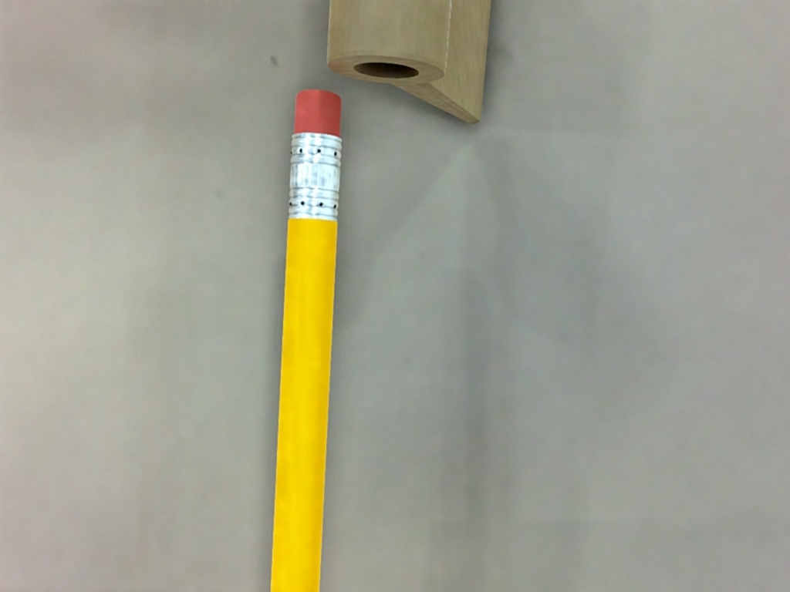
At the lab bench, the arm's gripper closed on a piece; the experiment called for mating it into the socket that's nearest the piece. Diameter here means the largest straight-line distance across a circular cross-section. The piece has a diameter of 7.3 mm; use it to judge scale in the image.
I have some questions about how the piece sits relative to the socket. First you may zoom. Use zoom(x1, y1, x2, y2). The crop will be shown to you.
zoom(190, 0, 510, 320)
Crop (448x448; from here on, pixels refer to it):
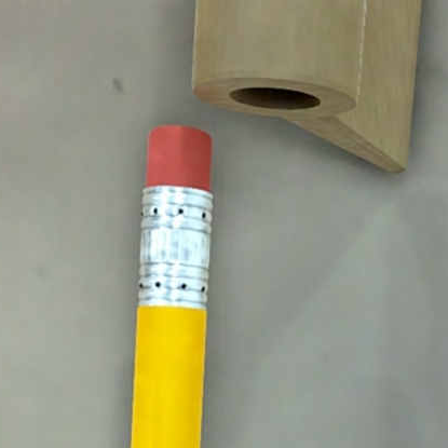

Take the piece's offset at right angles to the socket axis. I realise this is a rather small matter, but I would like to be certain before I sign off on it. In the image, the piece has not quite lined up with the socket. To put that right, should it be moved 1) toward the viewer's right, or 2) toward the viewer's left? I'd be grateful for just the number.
1

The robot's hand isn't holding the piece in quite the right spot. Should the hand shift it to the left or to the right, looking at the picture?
It should shift it to the right.

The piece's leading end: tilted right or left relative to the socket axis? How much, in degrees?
1° left

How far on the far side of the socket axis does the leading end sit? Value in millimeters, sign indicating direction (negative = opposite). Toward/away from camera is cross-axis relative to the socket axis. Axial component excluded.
8

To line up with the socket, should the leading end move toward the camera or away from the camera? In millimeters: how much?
8 mm toward

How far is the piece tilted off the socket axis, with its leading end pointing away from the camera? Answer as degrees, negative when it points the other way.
5
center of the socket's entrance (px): (274, 99)
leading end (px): (180, 132)
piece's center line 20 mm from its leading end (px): (171, 324)
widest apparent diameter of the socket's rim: 93 px
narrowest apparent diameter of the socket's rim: 21 px
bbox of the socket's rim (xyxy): [228, 87, 321, 109]
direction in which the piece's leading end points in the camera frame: [0.05, -1.00, -0.04]
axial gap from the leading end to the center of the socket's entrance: 2 mm
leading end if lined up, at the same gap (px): (273, 125)
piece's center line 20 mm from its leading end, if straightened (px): (170, 324)
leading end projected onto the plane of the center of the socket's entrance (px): (182, 108)
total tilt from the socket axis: 5°
